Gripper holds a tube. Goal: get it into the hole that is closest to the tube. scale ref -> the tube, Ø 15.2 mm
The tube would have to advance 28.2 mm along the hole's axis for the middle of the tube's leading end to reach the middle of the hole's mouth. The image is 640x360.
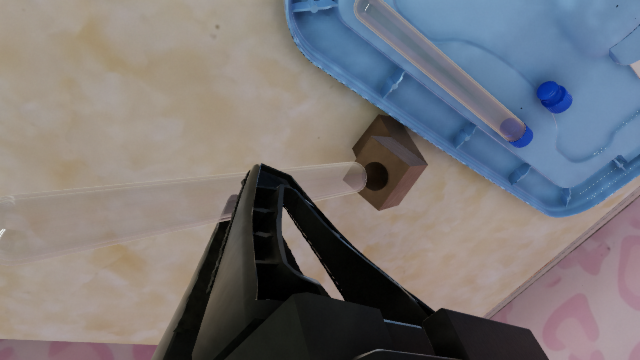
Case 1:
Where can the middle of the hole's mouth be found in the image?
(374, 176)

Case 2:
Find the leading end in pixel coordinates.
(352, 177)

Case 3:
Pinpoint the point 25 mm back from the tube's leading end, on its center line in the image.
(326, 181)

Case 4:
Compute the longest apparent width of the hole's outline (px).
29

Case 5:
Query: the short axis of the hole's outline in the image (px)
26

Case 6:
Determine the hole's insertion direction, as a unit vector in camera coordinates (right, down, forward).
[0.53, -0.06, 0.84]

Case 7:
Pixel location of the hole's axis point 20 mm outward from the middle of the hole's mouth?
(358, 178)

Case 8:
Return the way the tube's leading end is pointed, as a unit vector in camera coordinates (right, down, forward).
[0.53, -0.08, 0.84]

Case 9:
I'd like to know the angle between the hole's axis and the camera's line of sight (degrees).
25

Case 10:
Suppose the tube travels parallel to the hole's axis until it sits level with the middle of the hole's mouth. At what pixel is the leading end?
(377, 174)

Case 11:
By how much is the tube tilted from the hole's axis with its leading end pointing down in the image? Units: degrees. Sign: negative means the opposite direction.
-1

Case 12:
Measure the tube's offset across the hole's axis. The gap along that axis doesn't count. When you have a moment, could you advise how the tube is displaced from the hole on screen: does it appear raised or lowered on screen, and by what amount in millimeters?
Raised, 1 mm

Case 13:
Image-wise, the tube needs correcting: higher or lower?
Lower

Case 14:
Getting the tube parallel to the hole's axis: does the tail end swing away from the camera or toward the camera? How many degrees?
0°

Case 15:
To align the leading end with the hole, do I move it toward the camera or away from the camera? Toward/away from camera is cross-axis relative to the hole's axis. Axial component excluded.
Away

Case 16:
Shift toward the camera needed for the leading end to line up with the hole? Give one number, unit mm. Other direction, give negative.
-2
